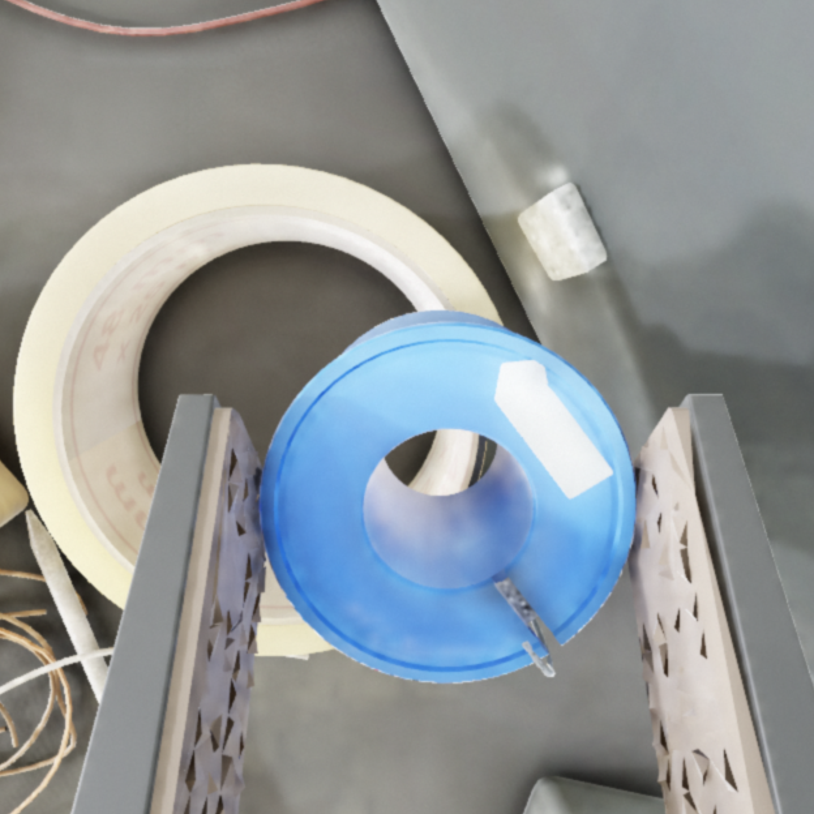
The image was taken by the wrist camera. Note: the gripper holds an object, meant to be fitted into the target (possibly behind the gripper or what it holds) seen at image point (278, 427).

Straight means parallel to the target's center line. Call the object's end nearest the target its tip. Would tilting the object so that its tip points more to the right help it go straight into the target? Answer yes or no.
no
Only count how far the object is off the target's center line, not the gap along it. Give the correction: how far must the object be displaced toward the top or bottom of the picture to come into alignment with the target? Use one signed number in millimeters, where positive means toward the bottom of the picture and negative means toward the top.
-2 mm
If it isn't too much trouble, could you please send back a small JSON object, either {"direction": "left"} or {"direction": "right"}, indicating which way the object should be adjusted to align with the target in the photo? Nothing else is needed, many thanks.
{"direction": "left"}
